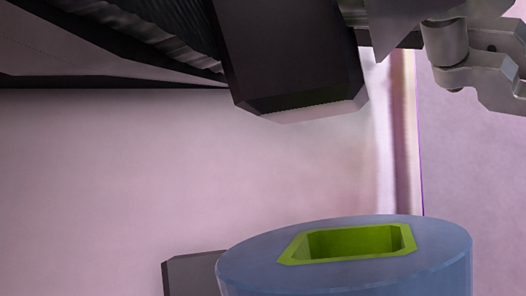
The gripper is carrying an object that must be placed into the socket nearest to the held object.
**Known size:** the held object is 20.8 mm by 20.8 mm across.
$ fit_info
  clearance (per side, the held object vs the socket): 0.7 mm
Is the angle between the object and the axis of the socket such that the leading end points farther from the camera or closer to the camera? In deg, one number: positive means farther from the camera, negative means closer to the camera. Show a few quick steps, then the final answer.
Leading end at x=313, y=113
10 mm back along its center line: x=298, y=52
If it were straight, that would be at x=304, y=51
The difference has a component of 1.1 px farther from the camera
At about 1.28 px/mm, that's 1.1 / 1.28 = 0.9 mm
Its back end leans asin(0.9 / 10) = 5° that way, so its leading end points closer to the camera
Final answer: -5
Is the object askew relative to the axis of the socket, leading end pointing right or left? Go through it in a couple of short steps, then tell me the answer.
Leading end at x=313, y=113
10 mm back along its center line: x=298, y=52
If it were straight, that would be at x=304, y=51
The difference has a component of 7.1 px left
At about 6.02 px/mm, that's 7.1 / 6.02 = 1.2 mm
Its back end leans asin(1.2 / 10) = 7° that way, so its leading end points right
Final answer: Right
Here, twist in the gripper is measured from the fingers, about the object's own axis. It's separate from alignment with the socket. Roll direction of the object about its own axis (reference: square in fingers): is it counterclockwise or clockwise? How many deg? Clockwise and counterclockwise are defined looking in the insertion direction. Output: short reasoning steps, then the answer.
Across its leading end, its midline runs from x=259, y=122 to x=366, y=103
Square in the fingers, that would run from x=260, y=122 to x=366, y=103
So it's rolled about 1° counterclockwise
Final answer: Counterclockwise, 1 degree
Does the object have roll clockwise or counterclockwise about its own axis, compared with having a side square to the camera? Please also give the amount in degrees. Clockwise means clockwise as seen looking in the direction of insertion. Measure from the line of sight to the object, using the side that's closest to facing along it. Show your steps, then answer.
Across its leading end, its midline runs from x=259, y=122 to x=366, y=103
Square to the camera, that would run from x=257, y=121 to x=366, y=105
So it's rolled about 9° clockwise
Final answer: Clockwise, 9 degrees
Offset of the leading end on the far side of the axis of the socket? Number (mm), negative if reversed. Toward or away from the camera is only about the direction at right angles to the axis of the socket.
-3.7
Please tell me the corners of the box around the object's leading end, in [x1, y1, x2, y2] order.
[238, 94, 369, 127]
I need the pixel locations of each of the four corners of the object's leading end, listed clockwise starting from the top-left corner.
x=238, y=116, x=363, y=94, x=369, y=111, x=275, y=127
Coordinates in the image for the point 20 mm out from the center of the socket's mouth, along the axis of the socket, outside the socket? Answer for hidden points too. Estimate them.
x=339, y=144
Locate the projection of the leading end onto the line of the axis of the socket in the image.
x=335, y=113
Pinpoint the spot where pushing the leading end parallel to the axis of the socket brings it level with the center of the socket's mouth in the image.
x=333, y=247
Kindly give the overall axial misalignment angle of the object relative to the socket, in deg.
8 degrees
